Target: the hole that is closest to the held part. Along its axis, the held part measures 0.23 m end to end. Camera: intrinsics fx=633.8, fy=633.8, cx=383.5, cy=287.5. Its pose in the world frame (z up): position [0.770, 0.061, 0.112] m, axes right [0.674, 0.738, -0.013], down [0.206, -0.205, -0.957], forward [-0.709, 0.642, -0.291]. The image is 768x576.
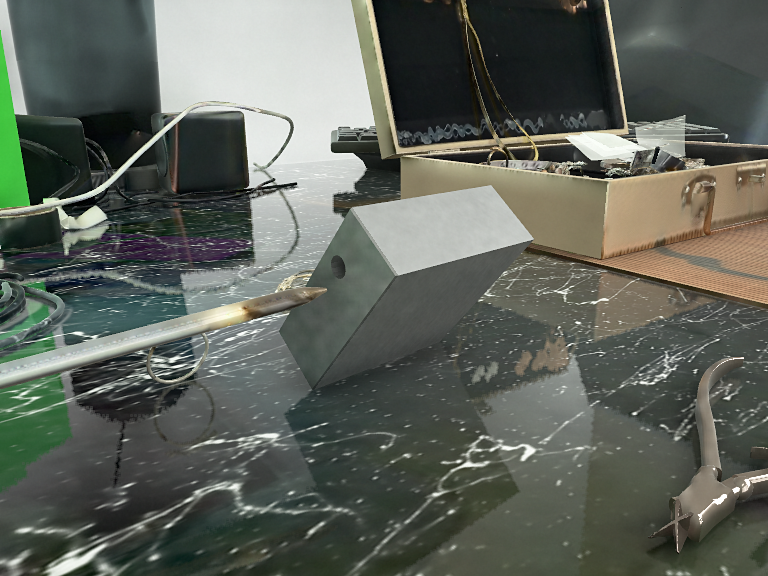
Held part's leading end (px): (326, 289)
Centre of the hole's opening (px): (338, 267)
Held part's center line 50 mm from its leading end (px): (126, 340)
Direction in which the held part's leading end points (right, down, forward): [0.85, -0.23, 0.47]
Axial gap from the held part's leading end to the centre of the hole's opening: 5 mm
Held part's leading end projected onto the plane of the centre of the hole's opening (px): (342, 285)

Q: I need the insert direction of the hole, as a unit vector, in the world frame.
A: [0.00, 1.00, 0.00]

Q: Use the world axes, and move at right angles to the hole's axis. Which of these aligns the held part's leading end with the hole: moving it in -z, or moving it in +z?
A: +z

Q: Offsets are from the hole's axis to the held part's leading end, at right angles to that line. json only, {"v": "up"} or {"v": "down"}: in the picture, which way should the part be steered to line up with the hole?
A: {"v": "up"}

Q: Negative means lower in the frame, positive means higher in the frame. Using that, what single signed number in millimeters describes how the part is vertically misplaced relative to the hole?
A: -5 mm

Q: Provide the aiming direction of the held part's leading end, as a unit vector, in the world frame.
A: [0.19, 0.98, 0.07]

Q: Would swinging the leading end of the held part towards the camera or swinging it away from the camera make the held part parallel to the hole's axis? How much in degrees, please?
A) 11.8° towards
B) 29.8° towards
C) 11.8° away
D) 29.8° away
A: C
